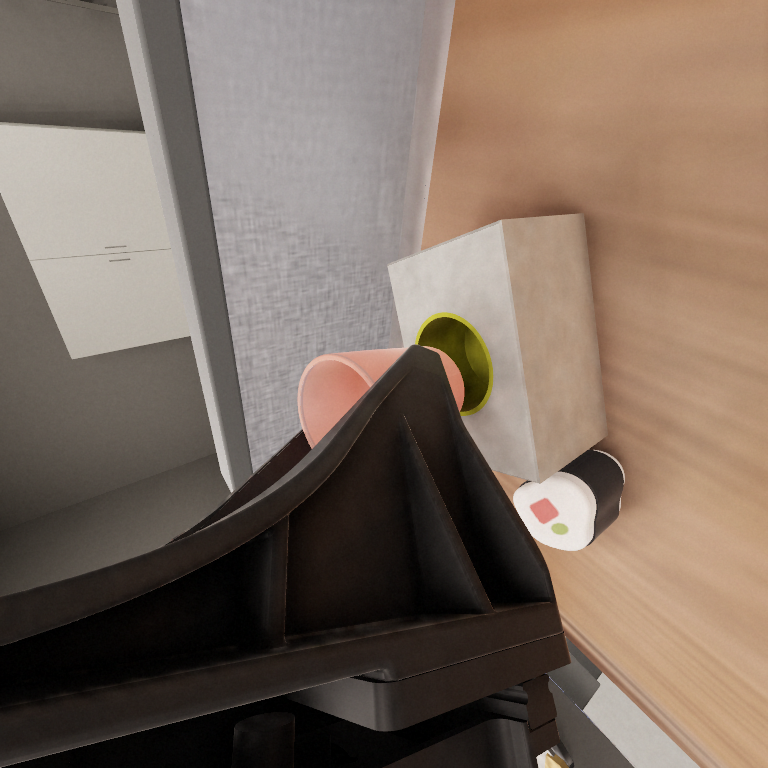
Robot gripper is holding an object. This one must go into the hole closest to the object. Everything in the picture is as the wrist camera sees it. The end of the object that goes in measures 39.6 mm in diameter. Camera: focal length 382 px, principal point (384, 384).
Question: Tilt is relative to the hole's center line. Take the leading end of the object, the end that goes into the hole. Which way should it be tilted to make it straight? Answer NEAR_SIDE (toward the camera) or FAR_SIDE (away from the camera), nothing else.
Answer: NEAR_SIDE
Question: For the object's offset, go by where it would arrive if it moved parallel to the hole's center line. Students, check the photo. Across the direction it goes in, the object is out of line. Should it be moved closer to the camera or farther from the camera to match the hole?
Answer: Closer
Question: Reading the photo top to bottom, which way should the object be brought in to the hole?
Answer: Toward the top
